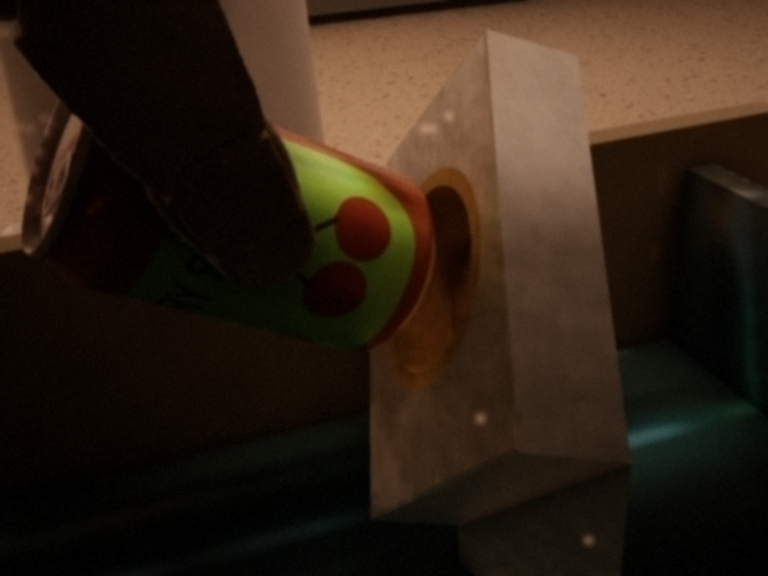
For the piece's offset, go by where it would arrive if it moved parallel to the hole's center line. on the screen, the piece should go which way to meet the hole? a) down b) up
a
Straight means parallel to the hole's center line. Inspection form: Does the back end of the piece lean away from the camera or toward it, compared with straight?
The back end leans 12° toward the camera.
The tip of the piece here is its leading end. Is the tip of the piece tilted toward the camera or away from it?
away
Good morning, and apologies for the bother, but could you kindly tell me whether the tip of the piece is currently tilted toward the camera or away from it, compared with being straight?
Away
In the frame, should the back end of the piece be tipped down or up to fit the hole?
down
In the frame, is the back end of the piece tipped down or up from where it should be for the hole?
up
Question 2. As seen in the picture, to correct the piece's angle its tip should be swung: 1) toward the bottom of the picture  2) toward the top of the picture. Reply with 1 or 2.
2
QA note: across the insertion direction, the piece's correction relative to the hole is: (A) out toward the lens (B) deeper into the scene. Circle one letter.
A
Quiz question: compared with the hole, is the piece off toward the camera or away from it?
Away from it
